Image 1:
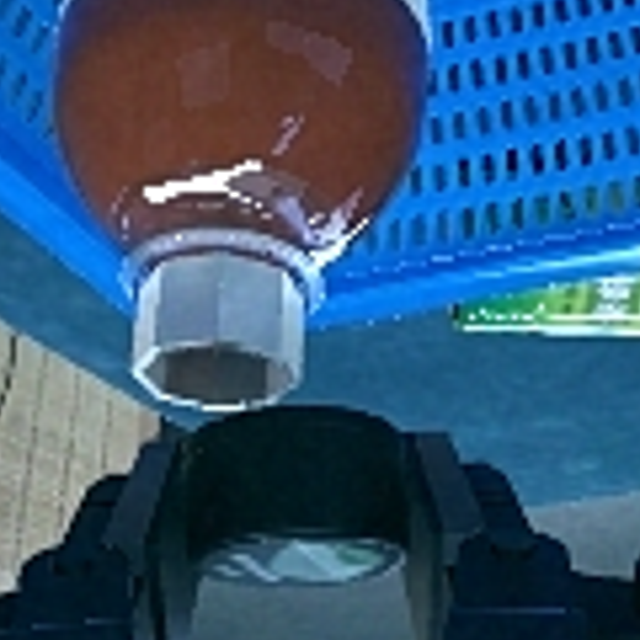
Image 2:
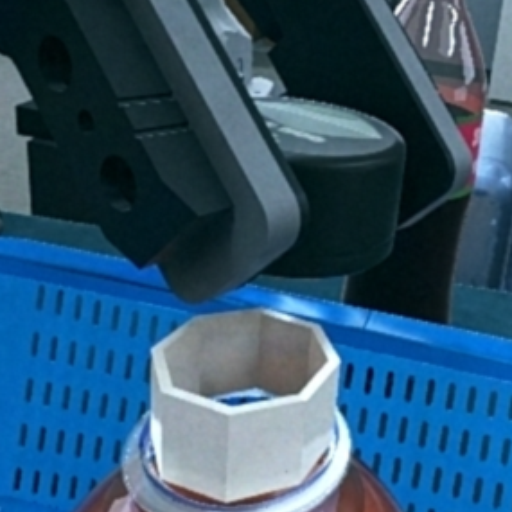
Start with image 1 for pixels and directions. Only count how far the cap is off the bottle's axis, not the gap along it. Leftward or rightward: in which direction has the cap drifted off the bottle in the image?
Rightward
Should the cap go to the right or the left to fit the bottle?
It should go to the left.
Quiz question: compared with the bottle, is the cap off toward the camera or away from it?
Toward it
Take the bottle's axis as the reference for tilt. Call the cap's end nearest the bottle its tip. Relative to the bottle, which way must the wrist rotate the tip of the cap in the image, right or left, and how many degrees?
Right, 4 degrees
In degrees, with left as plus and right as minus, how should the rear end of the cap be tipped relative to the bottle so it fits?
+4°
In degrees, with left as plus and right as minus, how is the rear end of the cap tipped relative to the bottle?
-4°
